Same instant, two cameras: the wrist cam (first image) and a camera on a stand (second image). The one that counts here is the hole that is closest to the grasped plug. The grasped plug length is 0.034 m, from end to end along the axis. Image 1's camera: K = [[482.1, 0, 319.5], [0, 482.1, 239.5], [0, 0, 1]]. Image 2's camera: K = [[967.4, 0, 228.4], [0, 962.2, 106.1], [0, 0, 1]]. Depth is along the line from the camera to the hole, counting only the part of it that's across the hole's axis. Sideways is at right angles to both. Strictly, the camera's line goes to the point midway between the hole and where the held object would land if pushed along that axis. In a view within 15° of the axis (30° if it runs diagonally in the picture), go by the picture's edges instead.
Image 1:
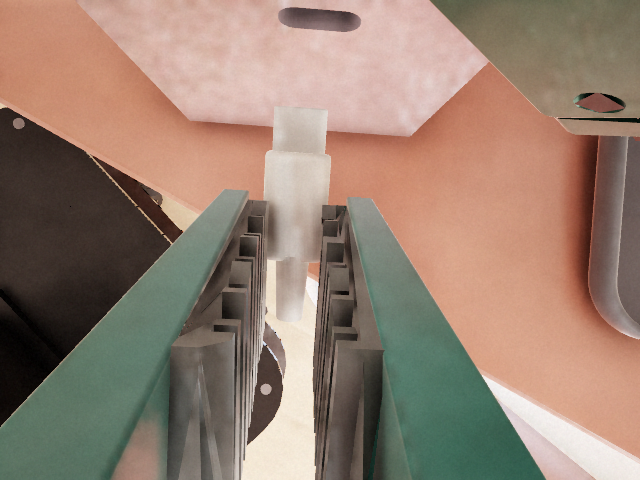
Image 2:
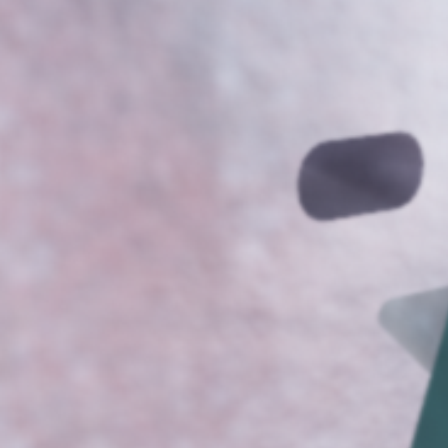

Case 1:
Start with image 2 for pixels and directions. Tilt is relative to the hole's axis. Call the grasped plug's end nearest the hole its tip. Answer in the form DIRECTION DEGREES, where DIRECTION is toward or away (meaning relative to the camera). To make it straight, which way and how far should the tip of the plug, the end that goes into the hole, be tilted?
away 6
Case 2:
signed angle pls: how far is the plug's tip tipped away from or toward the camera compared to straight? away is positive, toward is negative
-6°
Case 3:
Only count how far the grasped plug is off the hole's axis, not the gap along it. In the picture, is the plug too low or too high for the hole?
It's too low in the picture.
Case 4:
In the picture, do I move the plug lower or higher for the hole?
Move it higher in the picture.
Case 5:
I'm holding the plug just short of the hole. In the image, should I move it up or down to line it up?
up
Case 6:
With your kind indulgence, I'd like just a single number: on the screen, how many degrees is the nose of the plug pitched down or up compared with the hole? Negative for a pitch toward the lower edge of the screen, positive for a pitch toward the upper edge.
+10°
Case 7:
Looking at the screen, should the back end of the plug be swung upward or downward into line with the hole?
upward
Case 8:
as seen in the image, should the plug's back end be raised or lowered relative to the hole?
it should be raised.
